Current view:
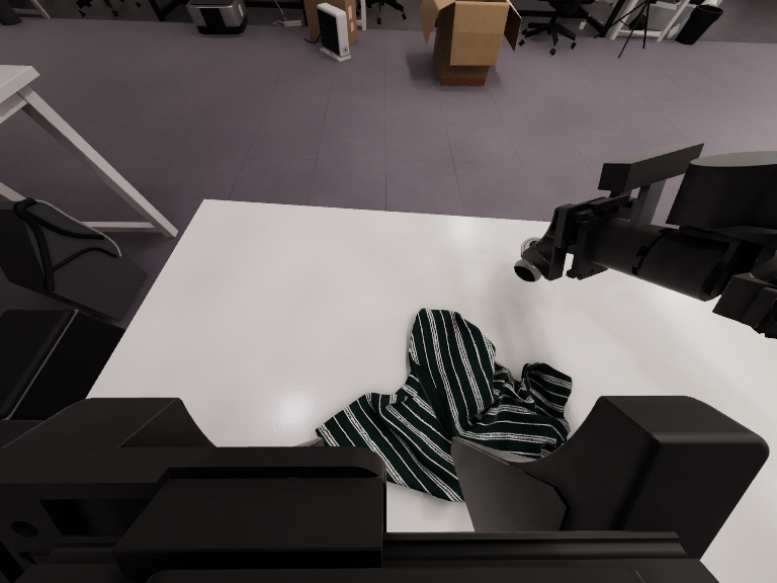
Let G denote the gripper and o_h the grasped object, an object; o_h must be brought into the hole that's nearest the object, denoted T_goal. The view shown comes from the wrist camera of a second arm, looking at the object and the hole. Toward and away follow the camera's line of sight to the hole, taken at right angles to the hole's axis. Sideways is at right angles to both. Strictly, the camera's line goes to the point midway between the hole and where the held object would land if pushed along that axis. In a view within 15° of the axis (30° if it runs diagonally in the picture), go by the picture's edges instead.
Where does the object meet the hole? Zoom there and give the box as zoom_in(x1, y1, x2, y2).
zoom_in(470, 220, 580, 330)
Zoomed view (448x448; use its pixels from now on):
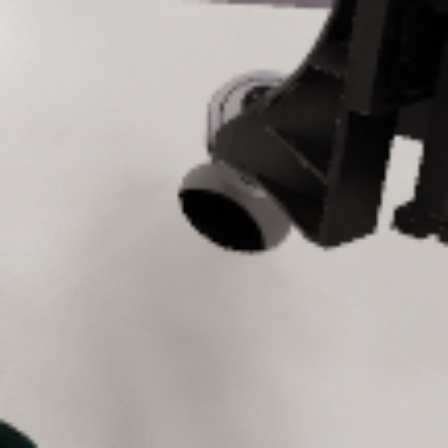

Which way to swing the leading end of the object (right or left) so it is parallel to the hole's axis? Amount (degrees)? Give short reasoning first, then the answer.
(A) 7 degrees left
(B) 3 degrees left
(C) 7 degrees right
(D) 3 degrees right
Leading end at (260, 148)
10 mm back along its center line: (274, 137)
If it were straight, that would be at (273, 134)
The difference has a component of 3.0 px right
At about 2.57 px/mm, that's 3.0 / 2.57 = 1.2 mm
Its tail end leans asin(1.2 / 10) = 7° that way, so its leading end points left
So: C
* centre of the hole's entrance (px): (235, 205)
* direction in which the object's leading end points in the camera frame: [-0.05, 0.35, 0.94]
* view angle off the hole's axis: 44 degrees

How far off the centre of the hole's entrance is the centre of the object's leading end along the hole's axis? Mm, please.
Unclear from this far: about 3 to 59 mm. A closer look would help.
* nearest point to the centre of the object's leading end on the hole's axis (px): (296, 141)
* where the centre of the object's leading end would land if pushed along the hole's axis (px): (202, 212)
